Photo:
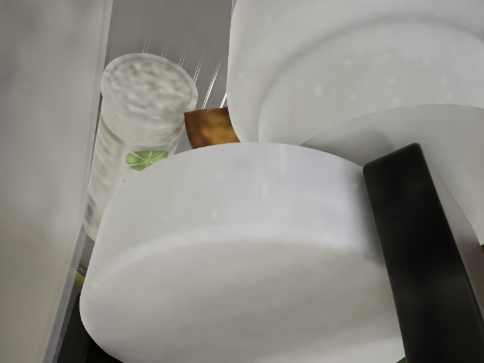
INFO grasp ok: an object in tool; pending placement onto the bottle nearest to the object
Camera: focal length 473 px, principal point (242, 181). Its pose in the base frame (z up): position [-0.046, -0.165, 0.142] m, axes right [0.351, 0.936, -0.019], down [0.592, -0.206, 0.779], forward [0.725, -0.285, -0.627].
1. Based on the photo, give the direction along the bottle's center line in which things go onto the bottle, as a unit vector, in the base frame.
[0.00, 0.00, -1.00]
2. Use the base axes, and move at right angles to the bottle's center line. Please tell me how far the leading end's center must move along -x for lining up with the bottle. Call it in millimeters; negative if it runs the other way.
-1.0
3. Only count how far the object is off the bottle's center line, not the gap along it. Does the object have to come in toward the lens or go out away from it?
in
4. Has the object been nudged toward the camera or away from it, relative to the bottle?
Away from it
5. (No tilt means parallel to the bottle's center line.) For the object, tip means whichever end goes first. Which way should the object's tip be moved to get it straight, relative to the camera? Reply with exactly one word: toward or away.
toward
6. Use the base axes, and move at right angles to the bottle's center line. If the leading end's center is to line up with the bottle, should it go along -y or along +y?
+y
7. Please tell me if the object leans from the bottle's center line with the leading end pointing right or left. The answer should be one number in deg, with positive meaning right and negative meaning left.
0
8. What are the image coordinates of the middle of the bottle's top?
(395, 206)
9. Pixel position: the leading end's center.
(254, 252)
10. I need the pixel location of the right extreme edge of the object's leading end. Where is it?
(412, 238)
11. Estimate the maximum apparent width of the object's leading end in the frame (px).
311
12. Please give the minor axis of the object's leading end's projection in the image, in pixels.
182
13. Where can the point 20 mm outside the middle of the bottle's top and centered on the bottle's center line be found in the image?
(426, 339)
